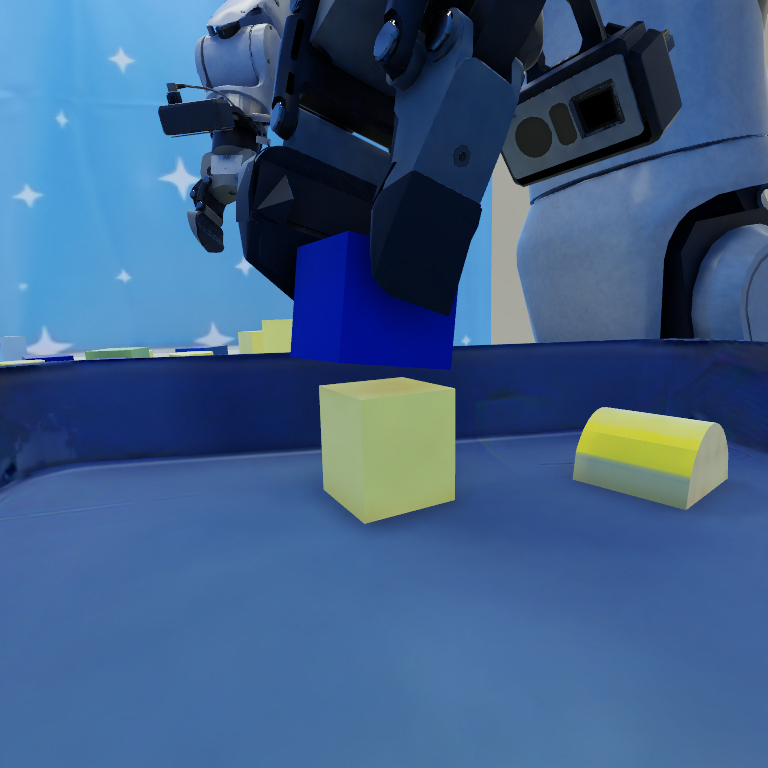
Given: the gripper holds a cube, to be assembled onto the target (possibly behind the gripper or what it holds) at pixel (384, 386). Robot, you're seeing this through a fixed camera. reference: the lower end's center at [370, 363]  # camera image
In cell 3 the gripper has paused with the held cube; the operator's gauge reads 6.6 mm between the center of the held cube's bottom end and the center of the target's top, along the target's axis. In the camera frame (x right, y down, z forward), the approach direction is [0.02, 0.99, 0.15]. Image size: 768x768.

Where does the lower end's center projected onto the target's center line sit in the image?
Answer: [383, 363]
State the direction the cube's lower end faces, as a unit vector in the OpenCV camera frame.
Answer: [-0.08, 0.99, 0.06]
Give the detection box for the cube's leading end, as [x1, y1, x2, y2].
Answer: [290, 357, 450, 369]
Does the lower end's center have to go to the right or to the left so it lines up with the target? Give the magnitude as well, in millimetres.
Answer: Right, 4 mm
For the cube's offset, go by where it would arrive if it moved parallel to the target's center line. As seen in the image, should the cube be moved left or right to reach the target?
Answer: Right
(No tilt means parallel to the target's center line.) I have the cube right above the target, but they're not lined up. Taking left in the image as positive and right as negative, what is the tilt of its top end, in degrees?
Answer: -6°
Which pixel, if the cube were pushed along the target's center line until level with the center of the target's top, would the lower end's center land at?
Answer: [370, 387]
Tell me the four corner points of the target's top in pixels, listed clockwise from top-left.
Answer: [317, 385], [402, 377], [456, 387], [360, 399]
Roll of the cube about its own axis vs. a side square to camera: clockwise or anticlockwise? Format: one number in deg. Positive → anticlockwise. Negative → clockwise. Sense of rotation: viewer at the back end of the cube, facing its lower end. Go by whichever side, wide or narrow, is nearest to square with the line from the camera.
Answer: 34
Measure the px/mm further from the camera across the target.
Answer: 0.5
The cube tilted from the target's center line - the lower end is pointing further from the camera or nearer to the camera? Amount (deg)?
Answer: Nearer, 5°
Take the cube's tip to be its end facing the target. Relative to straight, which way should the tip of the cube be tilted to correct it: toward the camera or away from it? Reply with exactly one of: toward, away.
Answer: away
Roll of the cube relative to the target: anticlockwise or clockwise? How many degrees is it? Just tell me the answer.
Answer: Anticlockwise, 6°
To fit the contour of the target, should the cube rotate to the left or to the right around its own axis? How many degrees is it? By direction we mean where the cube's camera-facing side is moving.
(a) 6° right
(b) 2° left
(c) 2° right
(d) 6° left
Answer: d
